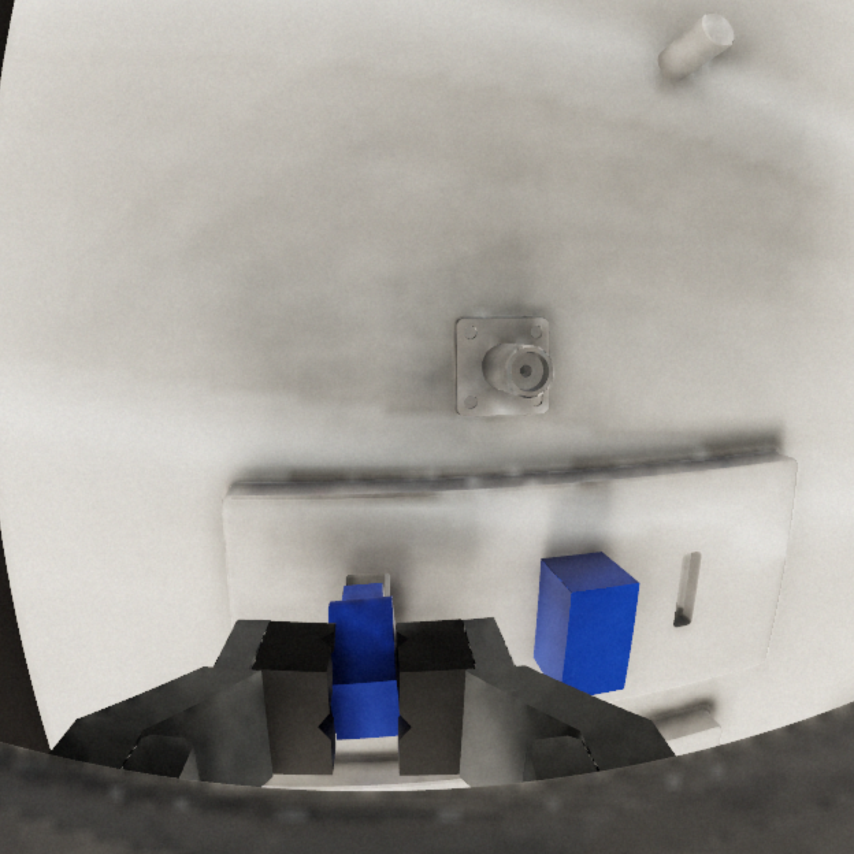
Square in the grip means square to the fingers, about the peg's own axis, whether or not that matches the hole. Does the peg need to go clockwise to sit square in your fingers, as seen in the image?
Yes
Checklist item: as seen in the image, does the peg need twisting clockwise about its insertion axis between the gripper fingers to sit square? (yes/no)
Yes
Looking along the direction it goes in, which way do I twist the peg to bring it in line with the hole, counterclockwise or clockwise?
Twist it 5° clockwise.
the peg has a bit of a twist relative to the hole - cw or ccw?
ccw
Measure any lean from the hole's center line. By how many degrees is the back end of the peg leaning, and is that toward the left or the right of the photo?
4°, toward the left.
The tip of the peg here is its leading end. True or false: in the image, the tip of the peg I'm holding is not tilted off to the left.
True
